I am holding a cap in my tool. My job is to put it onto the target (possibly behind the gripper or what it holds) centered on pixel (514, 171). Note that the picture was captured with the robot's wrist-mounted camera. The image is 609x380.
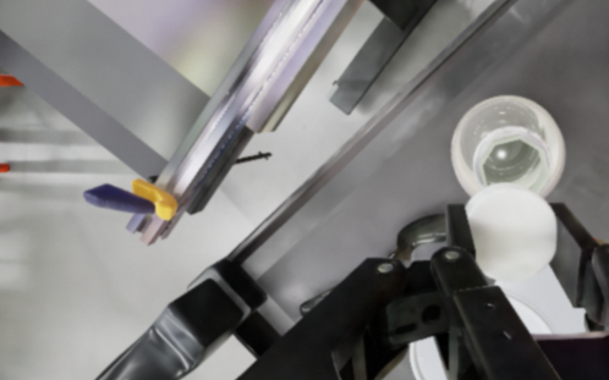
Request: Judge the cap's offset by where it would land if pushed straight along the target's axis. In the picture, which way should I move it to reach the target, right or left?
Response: right
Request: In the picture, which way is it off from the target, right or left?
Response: left
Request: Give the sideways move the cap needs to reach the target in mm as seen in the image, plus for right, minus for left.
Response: +4.0 mm
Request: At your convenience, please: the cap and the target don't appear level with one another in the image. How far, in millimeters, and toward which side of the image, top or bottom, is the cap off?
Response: Toward the bottom, 19.4 mm
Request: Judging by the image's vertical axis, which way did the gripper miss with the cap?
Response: Down
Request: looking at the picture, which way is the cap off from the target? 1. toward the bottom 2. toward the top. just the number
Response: 1
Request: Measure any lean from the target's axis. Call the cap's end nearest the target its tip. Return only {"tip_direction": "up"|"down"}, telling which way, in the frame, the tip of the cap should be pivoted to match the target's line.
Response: {"tip_direction": "up"}
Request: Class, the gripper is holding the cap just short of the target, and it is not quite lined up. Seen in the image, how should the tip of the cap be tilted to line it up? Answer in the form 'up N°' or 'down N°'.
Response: up 5°
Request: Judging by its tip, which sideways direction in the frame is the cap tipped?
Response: Left
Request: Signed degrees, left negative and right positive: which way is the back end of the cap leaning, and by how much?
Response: +7°
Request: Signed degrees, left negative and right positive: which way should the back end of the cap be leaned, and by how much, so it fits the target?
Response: -7°
